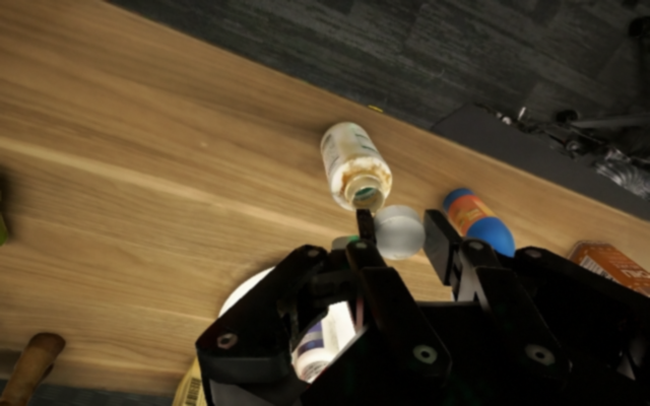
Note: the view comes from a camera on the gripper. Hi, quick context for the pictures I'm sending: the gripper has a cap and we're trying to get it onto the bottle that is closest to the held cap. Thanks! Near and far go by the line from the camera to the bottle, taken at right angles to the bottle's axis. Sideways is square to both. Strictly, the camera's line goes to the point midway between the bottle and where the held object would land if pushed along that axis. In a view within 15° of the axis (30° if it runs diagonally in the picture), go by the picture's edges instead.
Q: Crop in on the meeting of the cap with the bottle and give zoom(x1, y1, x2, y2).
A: zoom(330, 150, 450, 270)
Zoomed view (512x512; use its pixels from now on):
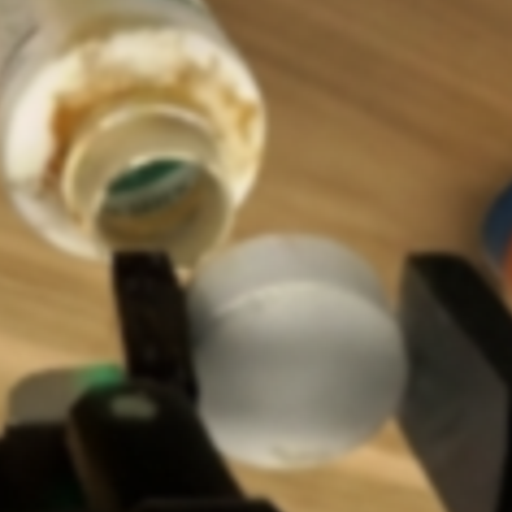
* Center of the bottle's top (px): (162, 217)
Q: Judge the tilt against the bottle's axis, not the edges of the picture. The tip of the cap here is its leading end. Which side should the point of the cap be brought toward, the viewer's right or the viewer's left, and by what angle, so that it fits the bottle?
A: The viewer's left, 4.5°
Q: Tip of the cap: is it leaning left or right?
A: Right.
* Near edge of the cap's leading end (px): (241, 239)
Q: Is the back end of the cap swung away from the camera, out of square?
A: No
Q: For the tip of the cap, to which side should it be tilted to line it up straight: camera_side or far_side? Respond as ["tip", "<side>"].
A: ["tip", "camera_side"]
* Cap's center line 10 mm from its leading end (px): (293, 375)
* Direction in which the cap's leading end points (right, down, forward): [0.01, -0.49, 0.87]
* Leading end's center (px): (277, 327)
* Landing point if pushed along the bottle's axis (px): (212, 191)
